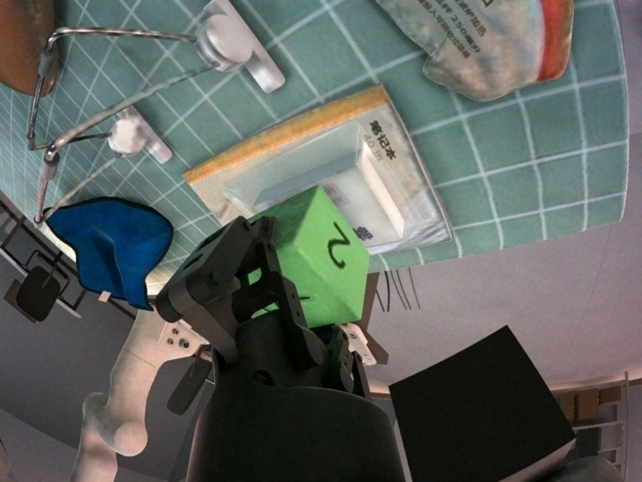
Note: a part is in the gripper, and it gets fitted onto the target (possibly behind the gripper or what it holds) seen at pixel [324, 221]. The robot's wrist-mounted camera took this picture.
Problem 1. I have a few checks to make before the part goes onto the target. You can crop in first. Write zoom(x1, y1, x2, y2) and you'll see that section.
zoom(220, 70, 490, 340)
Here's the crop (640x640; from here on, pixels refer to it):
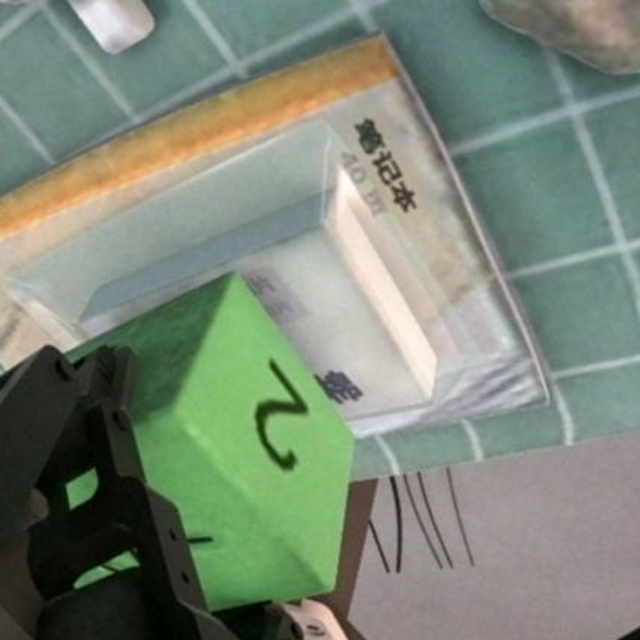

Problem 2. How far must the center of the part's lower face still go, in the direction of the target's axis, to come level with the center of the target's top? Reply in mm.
15.0 mm

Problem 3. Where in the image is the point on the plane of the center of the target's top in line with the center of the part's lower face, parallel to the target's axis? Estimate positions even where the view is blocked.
(217, 360)

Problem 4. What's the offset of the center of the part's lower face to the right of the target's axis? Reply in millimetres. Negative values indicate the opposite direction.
-8.7

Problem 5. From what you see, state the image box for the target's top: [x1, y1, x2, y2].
[57, 209, 453, 455]

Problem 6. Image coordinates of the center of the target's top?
(246, 358)

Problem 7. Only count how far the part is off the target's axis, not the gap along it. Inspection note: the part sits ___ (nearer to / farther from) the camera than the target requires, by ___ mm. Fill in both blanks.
Farther from, 6.1 mm

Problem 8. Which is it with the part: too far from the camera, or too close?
Too far from the camera, 6.1 mm.

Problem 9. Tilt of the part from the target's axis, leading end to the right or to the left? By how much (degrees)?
left, 1 degree

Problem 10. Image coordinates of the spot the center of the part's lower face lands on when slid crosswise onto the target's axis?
(233, 393)

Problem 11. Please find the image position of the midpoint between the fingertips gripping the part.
(174, 463)

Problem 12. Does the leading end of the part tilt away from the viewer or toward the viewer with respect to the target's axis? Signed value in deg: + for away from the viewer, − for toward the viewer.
14

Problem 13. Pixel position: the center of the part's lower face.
(203, 394)
